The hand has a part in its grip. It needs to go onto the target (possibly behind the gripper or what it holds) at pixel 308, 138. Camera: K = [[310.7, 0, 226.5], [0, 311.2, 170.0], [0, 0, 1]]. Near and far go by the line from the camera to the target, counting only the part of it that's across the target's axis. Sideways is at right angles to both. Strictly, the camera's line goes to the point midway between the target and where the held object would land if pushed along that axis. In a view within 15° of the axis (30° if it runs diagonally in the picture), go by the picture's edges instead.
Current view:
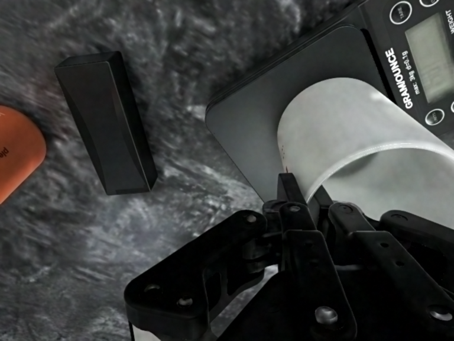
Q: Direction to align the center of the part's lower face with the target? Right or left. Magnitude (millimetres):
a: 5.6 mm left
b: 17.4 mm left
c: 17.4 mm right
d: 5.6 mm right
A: b
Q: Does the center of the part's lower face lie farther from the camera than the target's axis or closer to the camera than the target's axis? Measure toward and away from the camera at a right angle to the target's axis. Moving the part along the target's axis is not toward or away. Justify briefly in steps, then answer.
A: Leading end at (331, 131), target at (308, 138)
Gap along the axis ≈ 14.6 mm
Pushed straight on, it lands at (326, 122)
Its miss has a component of 6.4 px closer to the camera
Scale that way ≈ 1.11 px/mm
Offset = 6.4 / 1.11 = 5.8 mm
Final answer: closer
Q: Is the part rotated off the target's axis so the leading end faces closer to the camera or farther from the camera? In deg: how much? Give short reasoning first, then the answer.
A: If it were straight, the part would be seen about 31° from end-on
It's seen about 30° from end-on
Its back end leans 31 - 30 = 1° closer to the camera, so its leading end points farther from the camera
Final answer: 1° farther
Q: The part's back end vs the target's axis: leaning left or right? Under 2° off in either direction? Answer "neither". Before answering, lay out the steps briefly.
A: Leading end at (331, 131)
50 mm back along its center line: (353, 167)
If it were straight, that would be at (351, 168)
The difference has a component of 2.1 px right
At about 1.78 px/mm, that's 2.1 / 1.78 = 1.2 mm
Its back end leans asin(1.2 / 50) = 1° that way, so its leading end points left
Final answer: neither
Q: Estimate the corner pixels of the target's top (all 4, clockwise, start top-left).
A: (196, 115), (356, 14), (413, 159), (276, 220)
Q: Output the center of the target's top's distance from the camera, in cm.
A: 25.8 cm
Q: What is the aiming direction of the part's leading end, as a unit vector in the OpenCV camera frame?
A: [0.02, -0.54, 0.84]
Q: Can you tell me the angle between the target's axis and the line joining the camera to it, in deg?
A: 30
